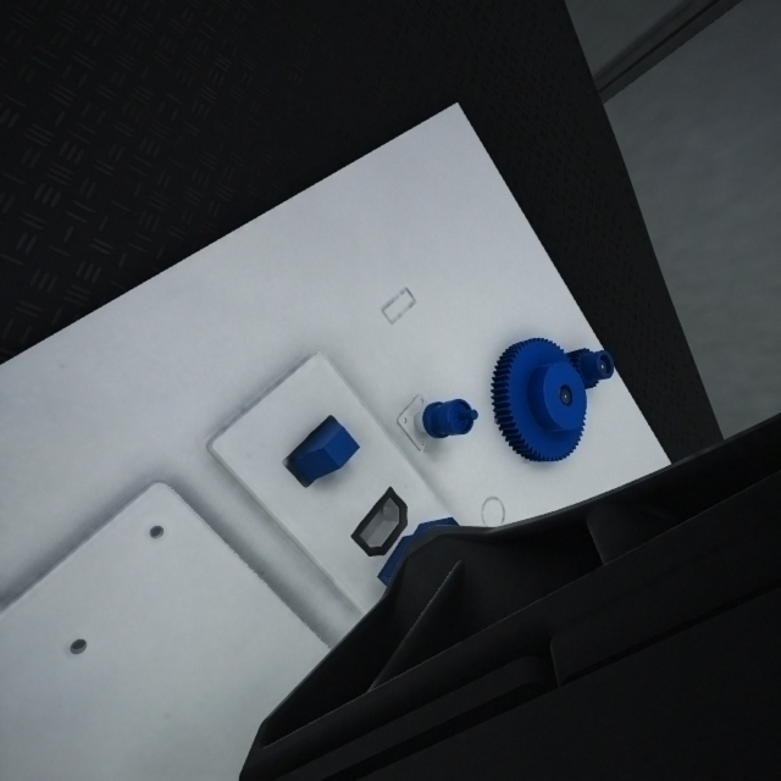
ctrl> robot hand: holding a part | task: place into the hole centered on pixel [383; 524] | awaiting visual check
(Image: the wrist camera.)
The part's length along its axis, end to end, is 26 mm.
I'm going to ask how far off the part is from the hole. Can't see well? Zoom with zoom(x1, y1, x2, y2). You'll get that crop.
zoom(270, 460, 470, 660)
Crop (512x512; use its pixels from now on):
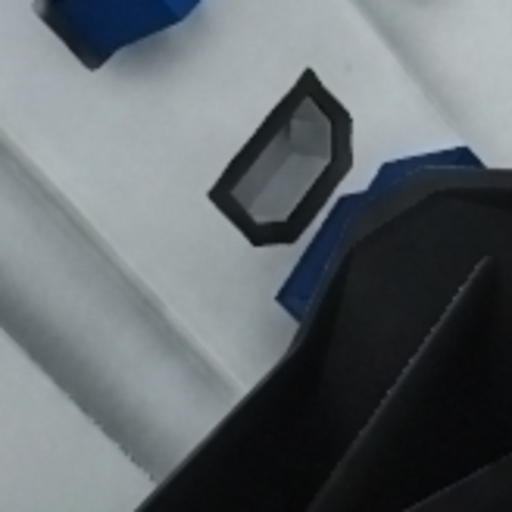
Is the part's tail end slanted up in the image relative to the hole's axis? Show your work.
Leading end at [328, 266]
10 mm back along its center line: [374, 260]
If it were straight, that would be at [375, 278]
The difference has a component of 17.4 px up in the image
At about 8.65 px/mm, that's 17.4 / 8.65 = 2.0 mm
Its tail end leans asin(2.0 / 10) = 12° that way, so its leading end points down in the image
Answer: yes
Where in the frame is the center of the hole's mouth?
[291, 165]
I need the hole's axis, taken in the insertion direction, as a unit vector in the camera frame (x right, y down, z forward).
[-0.56, 0.16, 0.82]
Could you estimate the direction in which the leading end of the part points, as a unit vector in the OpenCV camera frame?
[-0.56, 0.35, 0.75]
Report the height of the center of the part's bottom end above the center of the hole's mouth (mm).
12.7 mm
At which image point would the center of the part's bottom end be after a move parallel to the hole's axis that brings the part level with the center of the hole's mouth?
[276, 252]
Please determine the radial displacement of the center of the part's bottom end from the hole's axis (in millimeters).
11.7 mm
